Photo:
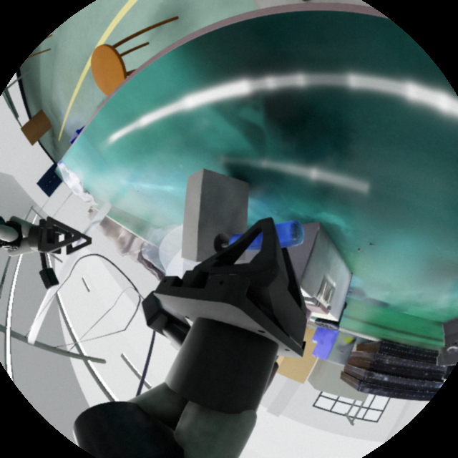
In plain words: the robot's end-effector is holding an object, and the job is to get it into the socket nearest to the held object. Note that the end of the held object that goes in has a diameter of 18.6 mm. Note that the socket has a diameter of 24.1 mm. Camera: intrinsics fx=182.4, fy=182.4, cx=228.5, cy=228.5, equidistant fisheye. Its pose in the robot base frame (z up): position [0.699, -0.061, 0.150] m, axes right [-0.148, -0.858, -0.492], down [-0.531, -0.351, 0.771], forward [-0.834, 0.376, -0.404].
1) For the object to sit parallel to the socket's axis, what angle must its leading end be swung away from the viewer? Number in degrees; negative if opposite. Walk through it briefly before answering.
If it were straight, the object would be seen about 37° from end-on
It's seen about 48° from end-on
Its tail end leans 48 - 37 = 11° away from the viewer, so its leading end points toward the viewer
=> +11
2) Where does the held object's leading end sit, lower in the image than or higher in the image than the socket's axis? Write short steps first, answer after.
Leading end at [222, 245], socket at [222, 243]
Gap along the axis ≈ 2.5 mm
Pushed straight in, it lands at [221, 245]
Its miss has a component of 1.9 px toward the bottom of the picture
Scale that way ≈ 0.91 px/mm
Offset = 1.9 / 0.91 = 2.1 mm
=> Lower
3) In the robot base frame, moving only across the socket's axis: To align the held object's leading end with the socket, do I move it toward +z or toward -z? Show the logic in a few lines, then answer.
Move toward the bottom of the picture ≈ -2.1 mm, along [-0.44, -0.30, 0.85]
Move away from the viewer ≈ 1.9 mm, along [-0.70, -0.48, -0.53]
z: -2.1 × 0.85 + 1.9 × -0.53 = -2.8 mm
=> -z
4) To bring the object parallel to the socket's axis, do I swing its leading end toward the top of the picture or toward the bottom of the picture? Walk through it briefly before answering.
Leading end at [222, 245]
50 mm back along its center line: [262, 238]
If it were straight, that would be at [256, 249]
The difference has a component of 10.9 px toward the top of the picture
At about 1.11 px/mm, that's 10.9 / 1.11 = 9.8 mm
Its tail end leans asin(9.8 / 50) = 11° that way, so its leading end points toward the bottom of the picture
=> Up
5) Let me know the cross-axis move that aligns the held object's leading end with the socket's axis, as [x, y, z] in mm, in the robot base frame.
[-0.4, -0.3, -2.8]
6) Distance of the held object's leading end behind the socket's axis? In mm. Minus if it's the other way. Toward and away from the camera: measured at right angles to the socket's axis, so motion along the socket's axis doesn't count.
-1.9
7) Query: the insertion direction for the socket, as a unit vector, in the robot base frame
[-0.56, 0.83, 0.00]
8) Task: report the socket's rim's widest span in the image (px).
22 px
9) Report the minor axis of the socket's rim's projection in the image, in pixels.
17 px
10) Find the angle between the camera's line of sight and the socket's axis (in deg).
37 degrees
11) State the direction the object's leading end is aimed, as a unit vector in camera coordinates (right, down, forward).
[-0.76, 0.18, 0.63]
